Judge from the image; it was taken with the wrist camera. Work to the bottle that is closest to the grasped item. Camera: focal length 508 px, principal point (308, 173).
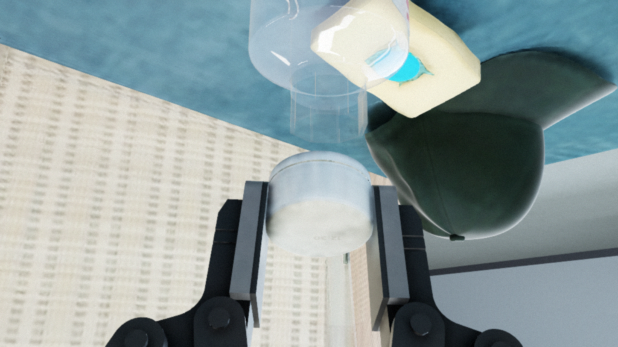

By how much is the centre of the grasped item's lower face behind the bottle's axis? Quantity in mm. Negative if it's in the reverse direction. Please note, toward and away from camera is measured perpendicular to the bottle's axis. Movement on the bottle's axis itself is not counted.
-3
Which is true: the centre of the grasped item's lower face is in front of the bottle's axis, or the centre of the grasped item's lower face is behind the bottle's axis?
In front
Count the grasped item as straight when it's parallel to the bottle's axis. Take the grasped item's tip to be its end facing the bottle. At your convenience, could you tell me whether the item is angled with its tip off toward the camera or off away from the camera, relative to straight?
Away
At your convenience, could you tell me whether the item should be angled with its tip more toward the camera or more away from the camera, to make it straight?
Toward
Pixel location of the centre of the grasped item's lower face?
(319, 183)
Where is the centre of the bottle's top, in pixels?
(327, 128)
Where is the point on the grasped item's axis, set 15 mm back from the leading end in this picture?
(319, 224)
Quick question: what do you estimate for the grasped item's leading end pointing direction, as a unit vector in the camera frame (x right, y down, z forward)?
[0.02, -0.79, 0.62]
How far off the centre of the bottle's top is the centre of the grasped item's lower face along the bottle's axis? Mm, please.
20 mm
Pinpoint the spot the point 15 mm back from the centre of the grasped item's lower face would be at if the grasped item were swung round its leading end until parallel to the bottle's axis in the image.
(319, 230)
